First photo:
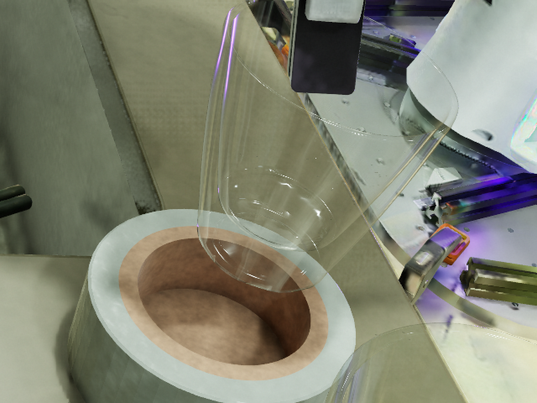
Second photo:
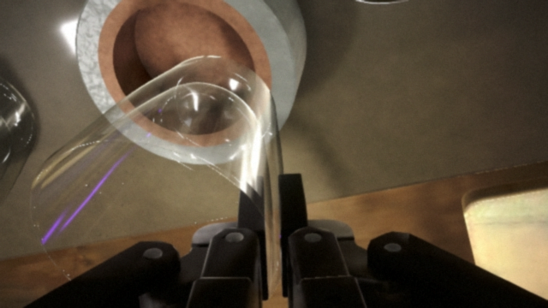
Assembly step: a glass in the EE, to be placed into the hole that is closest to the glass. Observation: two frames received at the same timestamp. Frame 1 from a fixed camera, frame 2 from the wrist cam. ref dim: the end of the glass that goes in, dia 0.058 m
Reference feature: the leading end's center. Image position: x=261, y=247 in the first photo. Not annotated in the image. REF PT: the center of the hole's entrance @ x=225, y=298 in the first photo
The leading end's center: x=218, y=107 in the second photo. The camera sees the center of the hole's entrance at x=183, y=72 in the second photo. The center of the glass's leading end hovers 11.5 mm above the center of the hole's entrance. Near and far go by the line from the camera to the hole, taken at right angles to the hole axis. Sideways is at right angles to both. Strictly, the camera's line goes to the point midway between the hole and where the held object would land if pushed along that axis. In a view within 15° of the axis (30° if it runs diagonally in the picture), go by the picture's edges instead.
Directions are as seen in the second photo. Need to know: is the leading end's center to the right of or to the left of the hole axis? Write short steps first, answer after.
Leading end at x=218, y=107, hole at x=183, y=72
Gap along the axis ≈ 11.5 mm
Pushed straight in, it lands at x=225, y=93
Its miss has a component of 46.2 px to the right
Scale that way ≈ 2.49 px/mm
Offset = 46.2 / 2.49 = 18.6 mm
Final answer: Right
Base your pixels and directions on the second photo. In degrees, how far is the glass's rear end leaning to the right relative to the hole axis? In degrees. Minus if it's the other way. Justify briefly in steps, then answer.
Leading end at x=218, y=107
50 mm back along its center line: x=180, y=189
If it were straight, that would be at x=179, y=185
The difference has a component of 3.0 px to the right
At about 3.1 px/mm, that's 3.0 / 3.1 = 1.0 mm
Its rear end leans asin(1.0 / 50) = 1° that way, so its leading end points to the left
Final answer: 1
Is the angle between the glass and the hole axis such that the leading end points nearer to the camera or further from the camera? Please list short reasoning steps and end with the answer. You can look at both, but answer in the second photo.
Leading end at x=218, y=107
50 mm back along its center line: x=180, y=189
If it were straight, that would be at x=179, y=185
The difference has a component of 3.6 px further from the camera
At about 2.29 px/mm, that's 3.6 / 2.29 = 1.6 mm
Its rear end leans asin(1.6 / 50) = 2° that way, so its leading end points nearer to the camera
Final answer: Nearer
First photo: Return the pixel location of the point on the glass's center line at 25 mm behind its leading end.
x=286, y=191
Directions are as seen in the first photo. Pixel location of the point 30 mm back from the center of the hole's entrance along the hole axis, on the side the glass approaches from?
x=252, y=230
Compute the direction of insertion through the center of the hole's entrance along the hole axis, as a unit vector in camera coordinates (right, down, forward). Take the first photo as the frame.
[-0.31, 0.76, 0.57]
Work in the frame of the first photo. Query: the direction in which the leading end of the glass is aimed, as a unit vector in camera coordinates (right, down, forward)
[-0.34, 0.75, 0.56]
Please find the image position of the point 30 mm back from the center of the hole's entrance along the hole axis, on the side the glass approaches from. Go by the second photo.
x=159, y=110
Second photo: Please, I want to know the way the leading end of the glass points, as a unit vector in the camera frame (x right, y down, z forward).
[0.17, -0.60, 0.78]
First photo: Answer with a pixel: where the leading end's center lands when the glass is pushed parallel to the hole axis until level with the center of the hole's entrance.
x=251, y=271
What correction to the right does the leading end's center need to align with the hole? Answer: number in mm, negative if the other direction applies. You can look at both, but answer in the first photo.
-4.6
